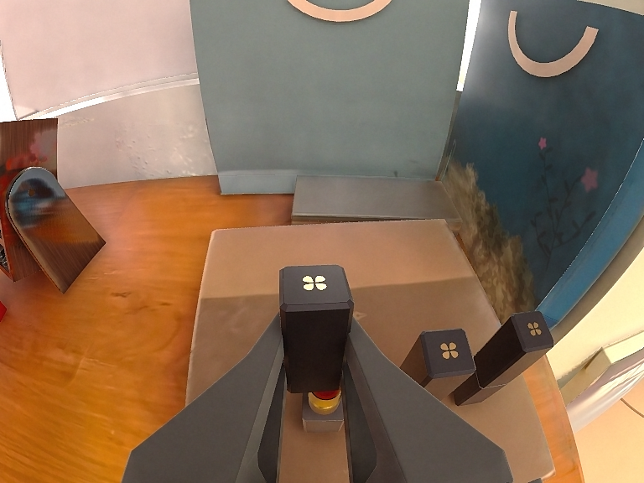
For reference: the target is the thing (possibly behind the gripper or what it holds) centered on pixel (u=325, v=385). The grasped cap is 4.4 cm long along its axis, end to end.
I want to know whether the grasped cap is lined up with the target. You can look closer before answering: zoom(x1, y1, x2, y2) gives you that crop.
zoom(210, 250, 370, 410)
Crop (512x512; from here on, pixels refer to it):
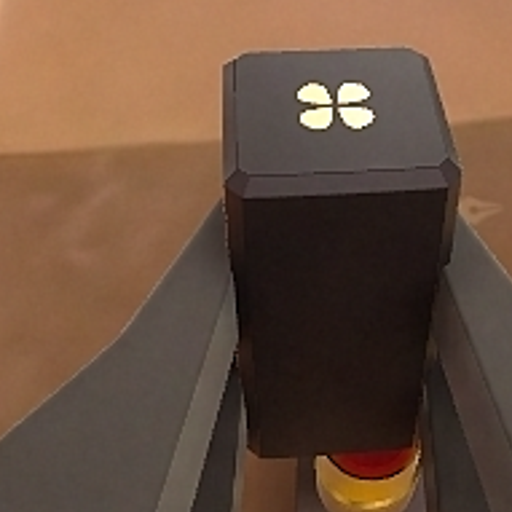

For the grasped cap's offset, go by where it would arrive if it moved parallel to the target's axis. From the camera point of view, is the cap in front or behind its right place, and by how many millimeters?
Behind, 3.3 mm

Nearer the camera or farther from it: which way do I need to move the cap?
Nearer the camera.

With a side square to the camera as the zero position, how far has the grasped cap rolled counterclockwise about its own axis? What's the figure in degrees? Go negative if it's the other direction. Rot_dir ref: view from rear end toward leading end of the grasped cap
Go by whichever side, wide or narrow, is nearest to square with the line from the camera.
6.3

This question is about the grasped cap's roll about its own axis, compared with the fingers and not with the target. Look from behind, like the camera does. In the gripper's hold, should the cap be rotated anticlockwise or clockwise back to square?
It should be rotated clockwise by 5.2 degrees.

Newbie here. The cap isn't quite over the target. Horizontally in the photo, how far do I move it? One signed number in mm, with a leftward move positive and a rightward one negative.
-5.7 mm

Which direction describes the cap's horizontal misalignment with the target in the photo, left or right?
Left

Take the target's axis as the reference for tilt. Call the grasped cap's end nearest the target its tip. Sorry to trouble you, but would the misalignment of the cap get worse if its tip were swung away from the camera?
No

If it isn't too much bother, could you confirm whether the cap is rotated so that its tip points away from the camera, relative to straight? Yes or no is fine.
No
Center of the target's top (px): (371, 433)
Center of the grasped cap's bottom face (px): (328, 384)
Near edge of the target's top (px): (369, 481)
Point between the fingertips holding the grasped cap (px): (334, 233)
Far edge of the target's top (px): (373, 387)
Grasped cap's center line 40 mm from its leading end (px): (334, 137)
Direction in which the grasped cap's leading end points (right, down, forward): [-0.03, 0.86, 0.50]
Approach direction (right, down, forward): [-0.03, 0.72, 0.69]
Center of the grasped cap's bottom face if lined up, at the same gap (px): (374, 411)
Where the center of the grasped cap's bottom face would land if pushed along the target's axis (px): (328, 407)
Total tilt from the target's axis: 13.5 degrees
